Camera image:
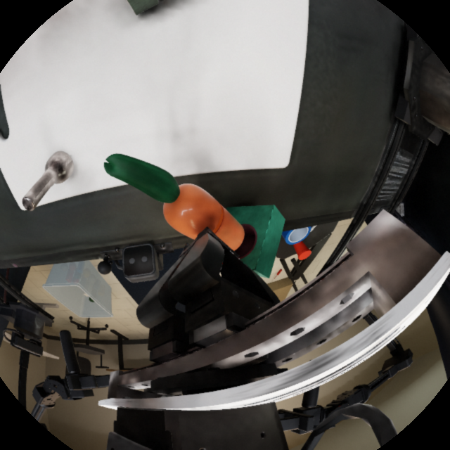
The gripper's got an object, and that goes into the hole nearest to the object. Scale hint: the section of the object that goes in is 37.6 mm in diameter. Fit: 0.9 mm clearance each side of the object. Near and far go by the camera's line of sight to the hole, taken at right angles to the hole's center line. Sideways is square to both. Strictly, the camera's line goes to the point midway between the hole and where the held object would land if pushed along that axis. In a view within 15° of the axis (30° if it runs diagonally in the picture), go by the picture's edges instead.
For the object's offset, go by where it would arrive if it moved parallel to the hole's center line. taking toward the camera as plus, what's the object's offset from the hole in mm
+2.4 mm
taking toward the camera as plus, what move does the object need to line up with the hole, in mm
-2.4 mm
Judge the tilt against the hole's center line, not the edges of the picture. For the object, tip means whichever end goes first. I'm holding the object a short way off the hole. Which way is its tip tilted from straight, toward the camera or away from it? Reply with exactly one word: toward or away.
away
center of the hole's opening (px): [239, 241]
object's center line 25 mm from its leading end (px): [214, 227]
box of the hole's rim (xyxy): [225, 225, 255, 257]
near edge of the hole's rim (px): [251, 249]
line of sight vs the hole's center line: 42.8 degrees
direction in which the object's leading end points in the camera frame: [0.56, 0.42, 0.71]
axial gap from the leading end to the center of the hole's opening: 17.8 mm
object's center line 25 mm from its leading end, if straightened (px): [213, 225]
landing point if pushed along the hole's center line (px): [239, 244]
